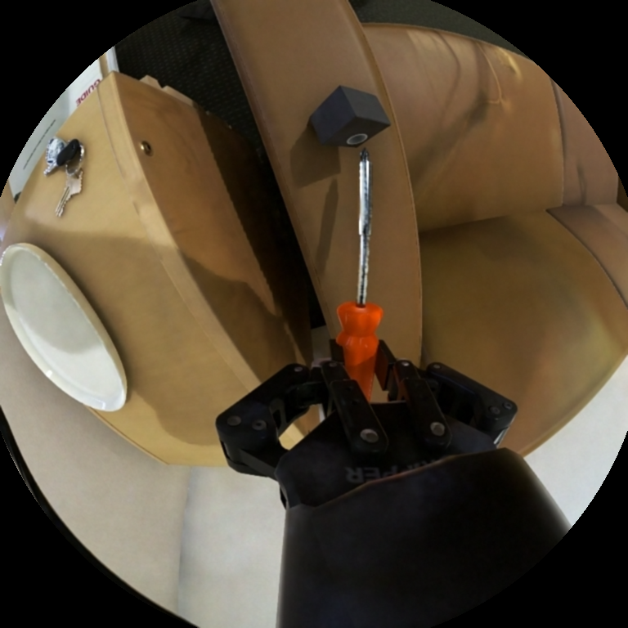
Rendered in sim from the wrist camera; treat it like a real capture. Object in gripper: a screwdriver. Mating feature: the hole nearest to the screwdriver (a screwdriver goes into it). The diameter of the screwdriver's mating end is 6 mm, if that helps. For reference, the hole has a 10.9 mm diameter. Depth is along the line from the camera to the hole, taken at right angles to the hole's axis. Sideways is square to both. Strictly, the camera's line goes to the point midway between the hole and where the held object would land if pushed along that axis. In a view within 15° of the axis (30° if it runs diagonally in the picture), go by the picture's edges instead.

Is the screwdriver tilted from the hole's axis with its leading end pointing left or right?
right

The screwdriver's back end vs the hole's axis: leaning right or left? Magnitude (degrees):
left, 20 degrees

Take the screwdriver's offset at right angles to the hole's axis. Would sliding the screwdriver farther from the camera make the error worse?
Yes

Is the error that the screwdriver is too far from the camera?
Yes
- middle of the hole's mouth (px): (357, 139)
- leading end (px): (364, 147)
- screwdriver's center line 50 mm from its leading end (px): (364, 222)
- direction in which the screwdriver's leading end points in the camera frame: [0.01, -0.94, -0.33]
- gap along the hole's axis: 4.1 mm
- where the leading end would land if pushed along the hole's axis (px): (362, 142)
